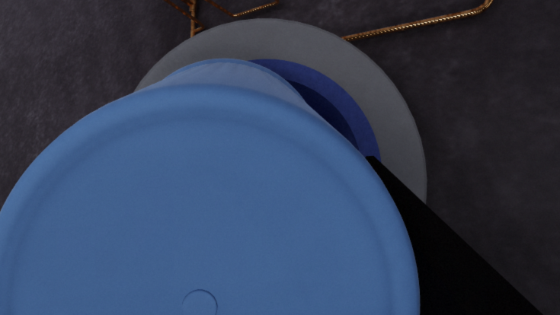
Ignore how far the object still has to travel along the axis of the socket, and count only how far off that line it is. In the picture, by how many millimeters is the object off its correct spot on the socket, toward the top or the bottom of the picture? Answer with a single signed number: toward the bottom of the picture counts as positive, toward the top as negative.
-5.7 mm
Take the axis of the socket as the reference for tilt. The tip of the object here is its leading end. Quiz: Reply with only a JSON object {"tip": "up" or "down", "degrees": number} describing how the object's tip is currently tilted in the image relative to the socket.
{"tip": "up", "degrees": 10.6}
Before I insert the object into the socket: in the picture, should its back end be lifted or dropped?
Lifted
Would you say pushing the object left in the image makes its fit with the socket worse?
Yes
